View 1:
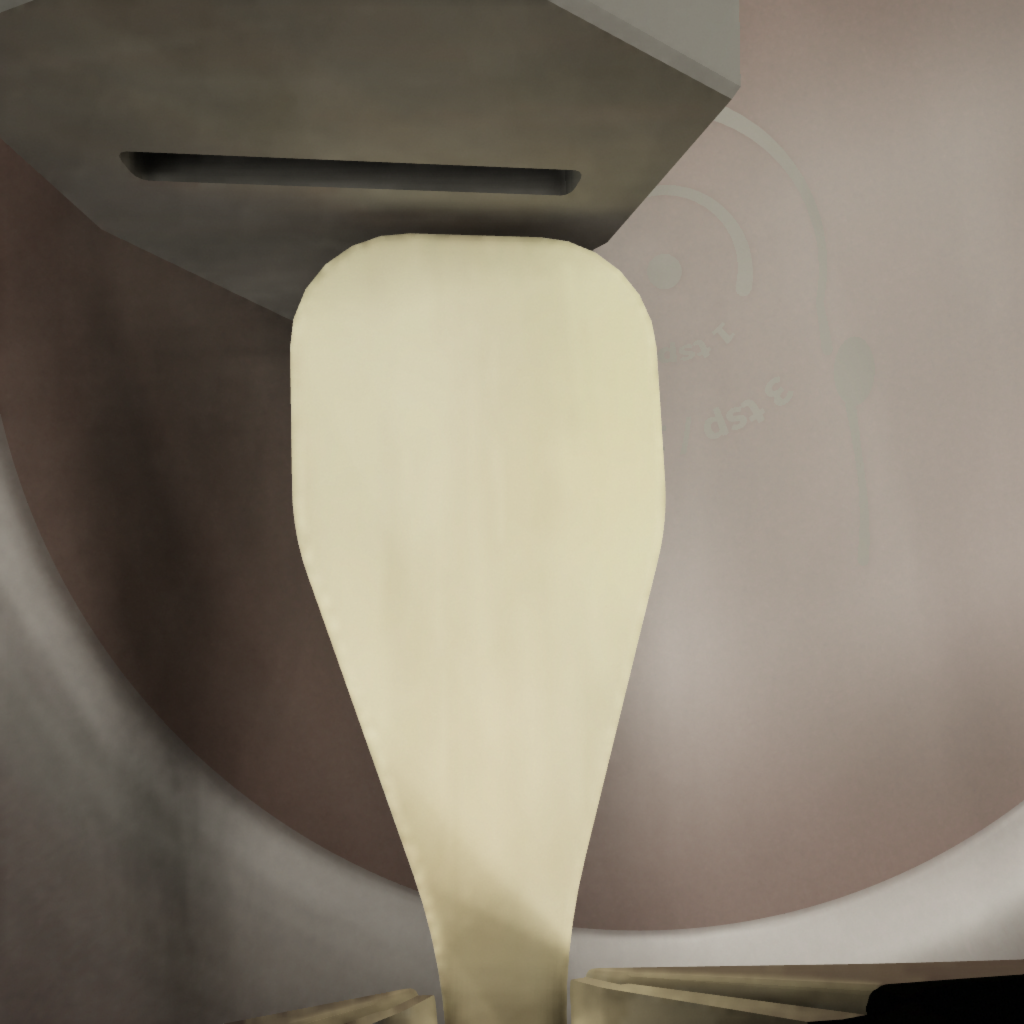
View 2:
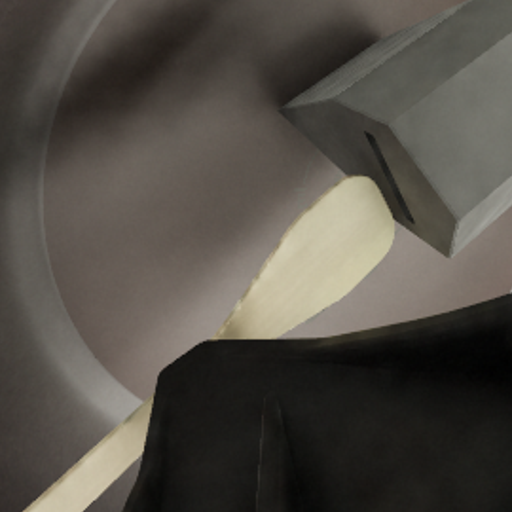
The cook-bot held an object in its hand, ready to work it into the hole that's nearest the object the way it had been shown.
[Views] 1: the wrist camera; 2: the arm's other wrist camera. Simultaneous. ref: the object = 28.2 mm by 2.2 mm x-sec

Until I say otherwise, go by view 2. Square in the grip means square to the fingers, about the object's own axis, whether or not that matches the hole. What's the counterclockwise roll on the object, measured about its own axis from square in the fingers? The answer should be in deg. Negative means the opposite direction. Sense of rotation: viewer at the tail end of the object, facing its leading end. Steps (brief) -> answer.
Across its leading end, its midline runs from (369, 172) to (396, 226)
Square in the fingers, that would run from (367, 171) to (399, 227)
So it's rolled about 6° clockwise
Answer: -6
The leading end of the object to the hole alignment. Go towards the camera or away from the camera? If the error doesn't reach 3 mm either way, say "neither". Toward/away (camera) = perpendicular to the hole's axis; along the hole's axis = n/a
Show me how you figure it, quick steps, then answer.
View 2: leading end at (383, 200), hole at (390, 180)
View 1: leading end at (475, 238), hole at (362, 175)
Let g be the gap along the axis, d the offset away from view 2's camera, and s the offset downward in view 2
s ≈ 2.9 mm
In view 2 it looks 4.9 mm out along the axis: 0.96 g + 0.29 d = 4.9
In view 1 it looks 8.5 mm across the axis (right is positive): 0.64 d + 0.77 s = 8.5
Solving: g = 2.1 mm, d = 9.8 mm
Answer: Towards
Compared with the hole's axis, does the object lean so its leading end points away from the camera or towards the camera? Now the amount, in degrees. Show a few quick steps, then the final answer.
If it were straight, the object would be seen about 75° from end-on
It's seen about 69° from end-on
Its tail end leans 75 - 69 = 6° towards the camera, so its leading end points away from the camera
Answer: Away, 6 deg
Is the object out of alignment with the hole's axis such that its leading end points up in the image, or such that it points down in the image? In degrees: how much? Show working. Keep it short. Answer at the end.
Leading end at (383, 200)
50 mm back along its center line: (234, 341)
If it were straight, that would be at (225, 326)
The difference has a component of 16.2 px down in the image
At about 4.33 px/mm, that's 16.2 / 4.33 = 3.7 mm
Its tail end leans asin(3.7 / 50) = 4° that way, so its leading end points up in the image
Answer: Up, 4 deg
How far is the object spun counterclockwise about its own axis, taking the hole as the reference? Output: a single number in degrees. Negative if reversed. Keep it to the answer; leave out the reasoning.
1
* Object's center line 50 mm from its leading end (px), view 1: (501, 904)
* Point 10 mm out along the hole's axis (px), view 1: (368, 321)
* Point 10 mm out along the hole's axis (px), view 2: (360, 204)
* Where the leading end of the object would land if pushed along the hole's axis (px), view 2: (389, 195)
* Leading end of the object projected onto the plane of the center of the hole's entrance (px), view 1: (474, 210)
